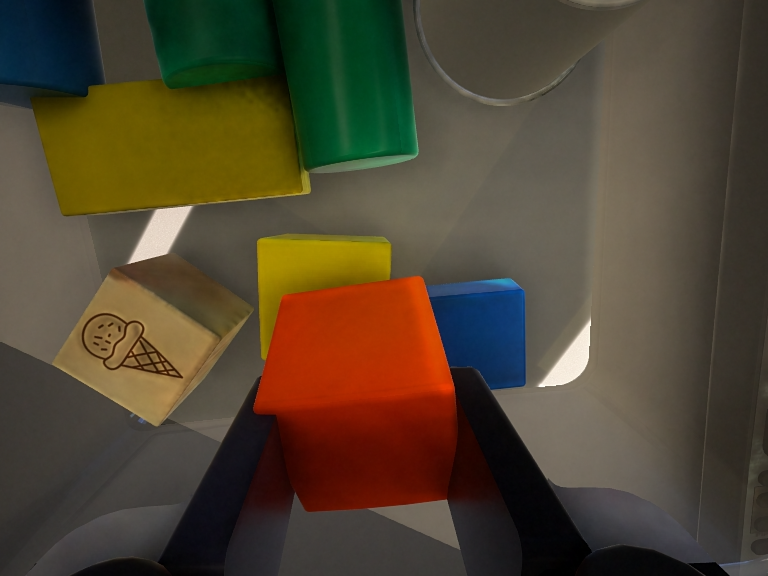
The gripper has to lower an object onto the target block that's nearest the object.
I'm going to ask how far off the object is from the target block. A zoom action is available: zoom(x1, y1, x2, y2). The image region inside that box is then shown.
zoom(250, 80, 640, 470)
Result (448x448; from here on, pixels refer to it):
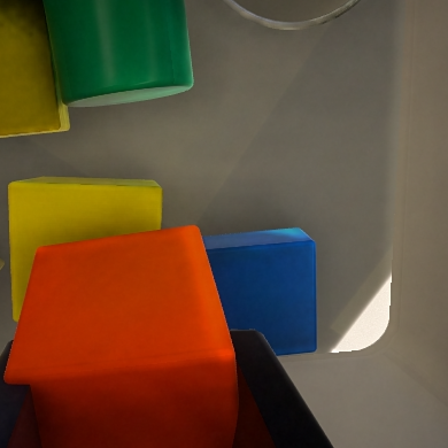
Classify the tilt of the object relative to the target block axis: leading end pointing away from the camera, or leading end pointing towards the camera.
Towards
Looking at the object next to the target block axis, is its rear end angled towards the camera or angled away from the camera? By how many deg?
Away, 21 degrees
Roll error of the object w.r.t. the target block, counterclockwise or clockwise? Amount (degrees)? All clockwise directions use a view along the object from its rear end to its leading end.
Counterclockwise, 12 degrees
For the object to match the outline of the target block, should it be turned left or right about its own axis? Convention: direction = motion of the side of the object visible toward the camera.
Right
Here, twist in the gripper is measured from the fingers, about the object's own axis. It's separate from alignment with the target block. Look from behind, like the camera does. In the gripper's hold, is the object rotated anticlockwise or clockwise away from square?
It's rotated anticlockwise by 10 degrees.
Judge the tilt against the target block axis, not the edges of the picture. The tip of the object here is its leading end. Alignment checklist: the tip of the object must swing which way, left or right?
right
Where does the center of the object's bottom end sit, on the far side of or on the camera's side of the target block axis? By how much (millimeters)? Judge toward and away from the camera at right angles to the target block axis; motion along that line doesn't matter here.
Far side, 3.8 mm
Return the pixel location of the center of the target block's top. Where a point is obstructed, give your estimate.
(84, 258)
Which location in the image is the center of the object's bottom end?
(131, 298)
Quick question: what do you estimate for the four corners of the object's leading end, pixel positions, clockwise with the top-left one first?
(35, 244), (199, 221), (212, 343), (76, 360)
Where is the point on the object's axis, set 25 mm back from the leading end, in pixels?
(129, 413)
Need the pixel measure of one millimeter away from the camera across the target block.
4.7
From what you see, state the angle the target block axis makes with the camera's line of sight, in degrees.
16 degrees
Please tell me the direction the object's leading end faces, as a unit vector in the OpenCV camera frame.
[-0.03, -0.55, 0.83]
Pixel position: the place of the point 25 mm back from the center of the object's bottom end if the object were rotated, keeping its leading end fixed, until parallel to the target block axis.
(129, 361)
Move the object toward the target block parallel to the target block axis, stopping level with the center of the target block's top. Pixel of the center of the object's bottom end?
(131, 286)
